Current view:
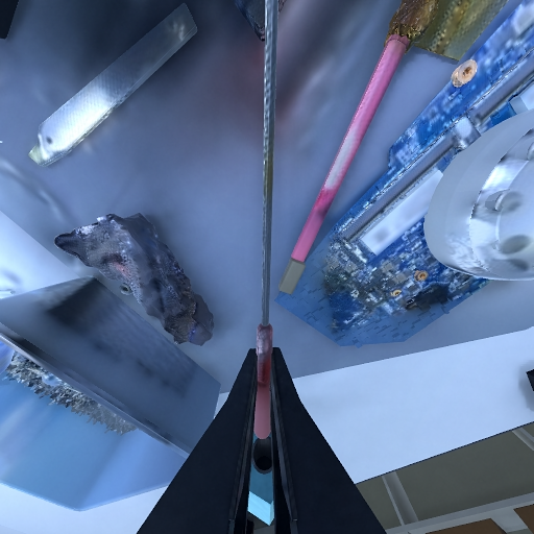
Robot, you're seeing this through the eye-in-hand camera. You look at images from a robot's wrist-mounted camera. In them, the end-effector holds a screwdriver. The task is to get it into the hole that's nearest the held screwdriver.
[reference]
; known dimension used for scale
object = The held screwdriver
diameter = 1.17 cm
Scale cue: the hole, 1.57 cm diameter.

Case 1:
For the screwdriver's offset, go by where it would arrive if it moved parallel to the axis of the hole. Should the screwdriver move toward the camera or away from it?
toward

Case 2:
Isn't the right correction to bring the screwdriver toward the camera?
Yes

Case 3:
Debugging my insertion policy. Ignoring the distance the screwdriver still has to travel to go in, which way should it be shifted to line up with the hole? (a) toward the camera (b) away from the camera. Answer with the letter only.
a

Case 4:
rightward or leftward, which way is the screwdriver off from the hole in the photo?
leftward

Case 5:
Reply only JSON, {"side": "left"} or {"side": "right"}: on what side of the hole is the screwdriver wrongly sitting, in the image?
{"side": "left"}
